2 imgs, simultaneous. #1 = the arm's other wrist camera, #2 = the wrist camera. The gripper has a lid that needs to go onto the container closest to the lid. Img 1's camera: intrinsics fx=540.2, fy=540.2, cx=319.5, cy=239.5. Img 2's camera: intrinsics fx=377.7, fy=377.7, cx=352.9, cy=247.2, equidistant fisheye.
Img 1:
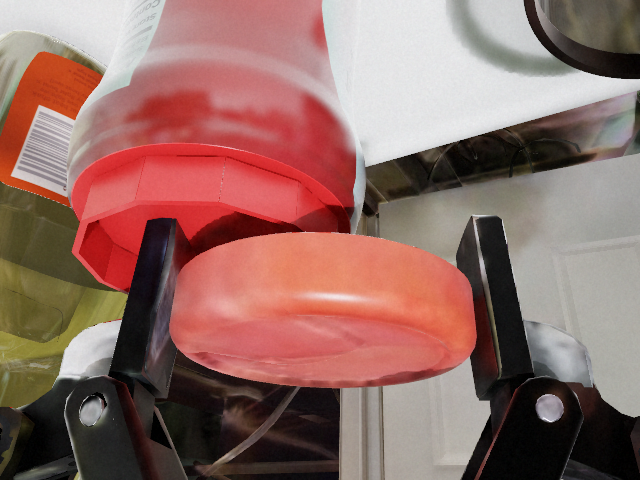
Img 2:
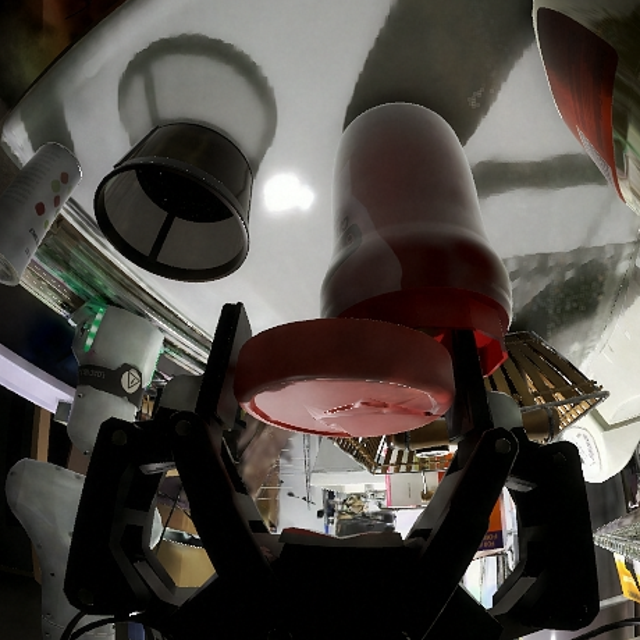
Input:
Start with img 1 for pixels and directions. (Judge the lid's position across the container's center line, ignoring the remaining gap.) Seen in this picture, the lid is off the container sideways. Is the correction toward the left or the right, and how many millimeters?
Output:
Toward the left, 26.1 mm

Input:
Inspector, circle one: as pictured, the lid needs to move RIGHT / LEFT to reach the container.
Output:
Left
